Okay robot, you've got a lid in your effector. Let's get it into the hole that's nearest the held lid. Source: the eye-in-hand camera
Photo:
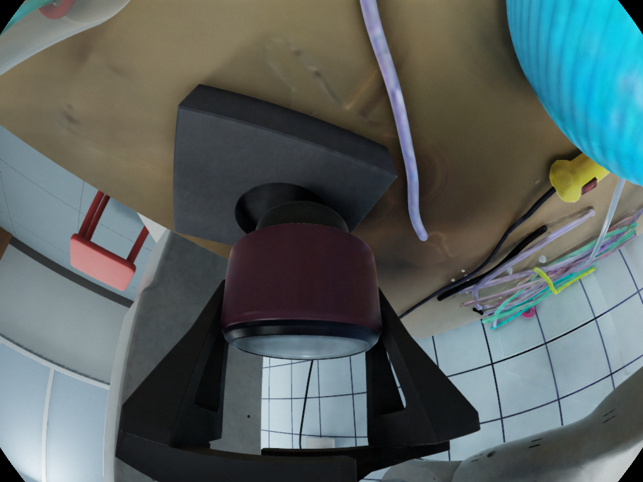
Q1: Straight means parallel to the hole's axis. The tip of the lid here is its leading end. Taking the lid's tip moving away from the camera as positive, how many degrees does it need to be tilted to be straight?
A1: 2°
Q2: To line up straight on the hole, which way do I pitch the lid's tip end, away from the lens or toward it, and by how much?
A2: Away from the lens, 2°
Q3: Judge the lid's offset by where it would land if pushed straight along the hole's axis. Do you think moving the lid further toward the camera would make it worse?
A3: No
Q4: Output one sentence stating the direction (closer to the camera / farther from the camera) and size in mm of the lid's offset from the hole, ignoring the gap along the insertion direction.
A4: The lid is 4.9 mm farther from the camera.
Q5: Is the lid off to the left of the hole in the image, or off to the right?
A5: It's off to the right.
